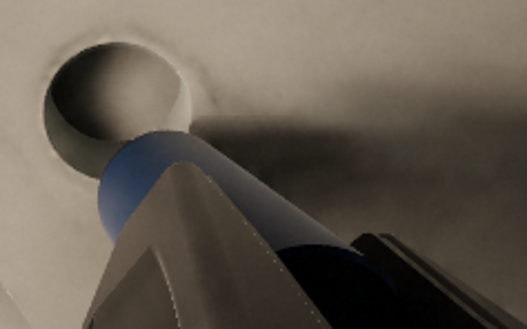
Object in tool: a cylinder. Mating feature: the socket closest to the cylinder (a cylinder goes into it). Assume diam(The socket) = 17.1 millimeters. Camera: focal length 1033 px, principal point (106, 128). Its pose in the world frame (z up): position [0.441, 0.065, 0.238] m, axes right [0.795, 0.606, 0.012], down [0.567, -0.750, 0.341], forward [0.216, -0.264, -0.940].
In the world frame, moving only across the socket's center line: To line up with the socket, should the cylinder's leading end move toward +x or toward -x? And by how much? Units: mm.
-x, 8.7 mm
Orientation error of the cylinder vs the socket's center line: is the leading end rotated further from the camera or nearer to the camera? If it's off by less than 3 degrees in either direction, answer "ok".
further
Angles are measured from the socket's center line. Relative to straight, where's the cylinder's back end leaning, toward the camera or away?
It's leaning toward the camera.
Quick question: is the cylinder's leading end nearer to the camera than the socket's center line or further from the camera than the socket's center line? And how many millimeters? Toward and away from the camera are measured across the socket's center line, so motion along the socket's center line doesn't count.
further, 8.1 mm
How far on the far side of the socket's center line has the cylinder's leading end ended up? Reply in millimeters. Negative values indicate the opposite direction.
8.1
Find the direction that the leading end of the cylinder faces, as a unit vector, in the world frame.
[0.01, -0.23, -0.97]
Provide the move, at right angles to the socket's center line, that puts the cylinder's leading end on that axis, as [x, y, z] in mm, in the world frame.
[-8.7, 2.8, 0.0]
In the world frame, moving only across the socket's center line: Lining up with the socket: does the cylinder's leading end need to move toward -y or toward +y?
+y
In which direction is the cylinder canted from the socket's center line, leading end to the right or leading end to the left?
left
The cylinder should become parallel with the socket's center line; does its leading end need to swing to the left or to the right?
right
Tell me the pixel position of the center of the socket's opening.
(117, 113)
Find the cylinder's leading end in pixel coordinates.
(164, 196)
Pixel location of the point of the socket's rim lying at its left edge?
(44, 122)
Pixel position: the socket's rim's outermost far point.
(125, 181)
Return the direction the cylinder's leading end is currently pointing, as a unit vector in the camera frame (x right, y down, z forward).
[-0.14, -0.16, 0.98]
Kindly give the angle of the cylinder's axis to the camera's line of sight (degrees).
17 degrees
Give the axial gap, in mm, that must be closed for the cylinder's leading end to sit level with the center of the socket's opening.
7.3 mm
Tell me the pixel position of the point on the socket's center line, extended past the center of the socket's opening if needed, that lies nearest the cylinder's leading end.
(118, 135)
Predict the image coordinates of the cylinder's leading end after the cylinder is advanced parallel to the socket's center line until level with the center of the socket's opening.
(160, 172)
